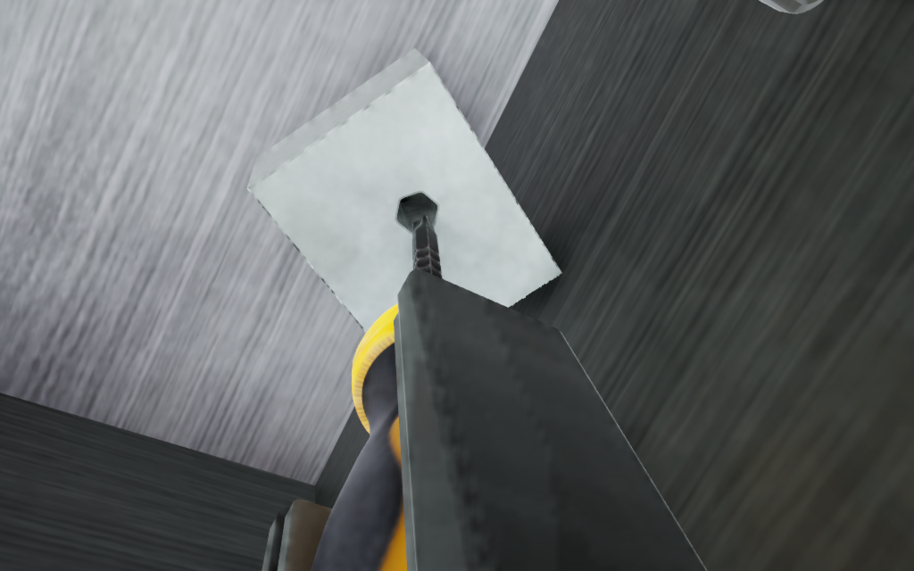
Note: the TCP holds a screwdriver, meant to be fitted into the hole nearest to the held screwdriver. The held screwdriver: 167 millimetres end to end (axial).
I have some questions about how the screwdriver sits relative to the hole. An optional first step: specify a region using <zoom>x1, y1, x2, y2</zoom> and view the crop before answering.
<zoom>340, 160, 470, 290</zoom>
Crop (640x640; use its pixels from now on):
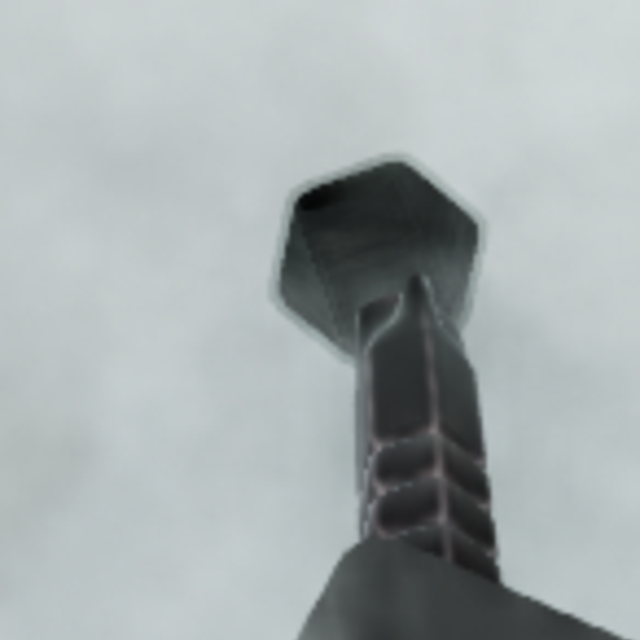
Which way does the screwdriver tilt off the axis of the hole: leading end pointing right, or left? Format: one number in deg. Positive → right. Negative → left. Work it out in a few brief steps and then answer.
Leading end at [407, 295]
20 mm back along its center line: [419, 438]
If it were straight, that would be at [463, 433]
The difference has a component of 42.5 px left
At about 21.67 px/mm, that's 42.5 / 21.67 = 2.0 mm
Its back end leans asin(2.0 / 20) = 6° that way, so its leading end points right
=> 6
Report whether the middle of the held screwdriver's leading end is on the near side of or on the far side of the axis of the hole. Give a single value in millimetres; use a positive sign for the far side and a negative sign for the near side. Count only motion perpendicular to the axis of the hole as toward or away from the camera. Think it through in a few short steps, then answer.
Leading end at [407, 295], hole at [378, 261]
Gap along the axis ≈ 13.3 mm
Pushed straight in, it lands at [375, 217]
Its miss has a component of 41.9 px to the near side
Scale that way ≈ 17.41 px/mm
Offset = 41.9 / 17.41 = 2.4 mm
=> -2.4
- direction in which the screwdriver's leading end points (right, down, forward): [-0.07, -0.41, 0.91]
